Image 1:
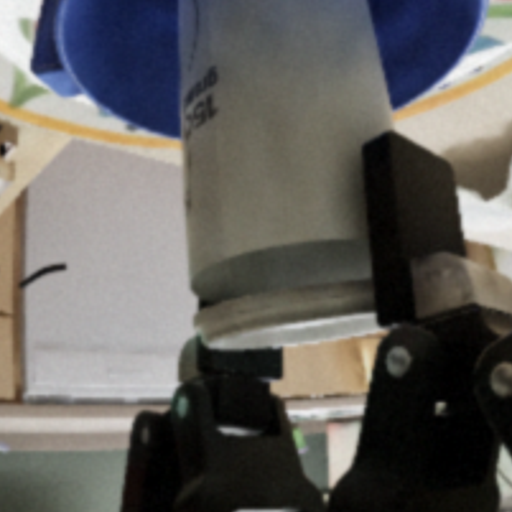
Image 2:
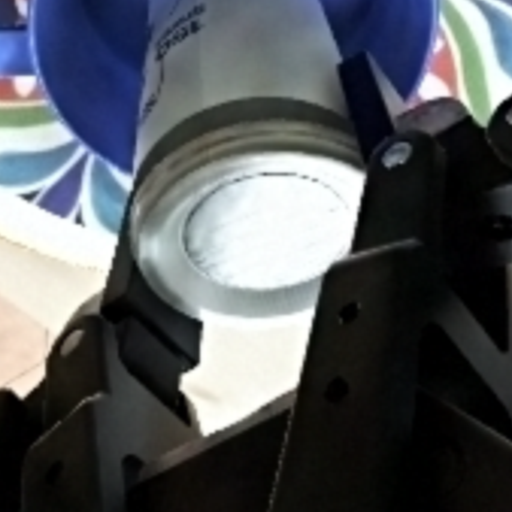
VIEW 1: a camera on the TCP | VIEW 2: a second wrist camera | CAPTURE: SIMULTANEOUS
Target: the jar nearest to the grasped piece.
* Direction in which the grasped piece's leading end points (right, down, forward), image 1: [-0.15, -0.95, 0.29]
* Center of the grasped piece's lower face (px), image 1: (313, 304)
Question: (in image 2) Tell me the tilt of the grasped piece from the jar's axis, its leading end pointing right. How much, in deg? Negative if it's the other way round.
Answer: 0.8
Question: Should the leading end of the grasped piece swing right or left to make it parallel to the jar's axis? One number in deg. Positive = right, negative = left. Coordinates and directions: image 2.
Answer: -0.8
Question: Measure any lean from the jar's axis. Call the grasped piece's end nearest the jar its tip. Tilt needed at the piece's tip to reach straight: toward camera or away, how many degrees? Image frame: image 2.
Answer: Away, 5.2°
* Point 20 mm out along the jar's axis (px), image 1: (319, 373)
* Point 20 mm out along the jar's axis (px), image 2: (272, 285)
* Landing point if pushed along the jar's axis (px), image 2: (265, 202)
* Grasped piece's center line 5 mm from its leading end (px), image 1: (316, 328)
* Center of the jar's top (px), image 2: (261, 204)
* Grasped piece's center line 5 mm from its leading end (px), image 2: (270, 244)
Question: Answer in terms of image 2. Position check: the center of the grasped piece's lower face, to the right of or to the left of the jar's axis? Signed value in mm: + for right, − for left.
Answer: 0.7
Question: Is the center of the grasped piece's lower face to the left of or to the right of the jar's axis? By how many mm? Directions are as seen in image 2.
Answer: 0.7 mm right
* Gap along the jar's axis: 5.6 mm
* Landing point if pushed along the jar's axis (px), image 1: (309, 278)
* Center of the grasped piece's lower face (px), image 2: (267, 223)
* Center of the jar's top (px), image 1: (307, 279)
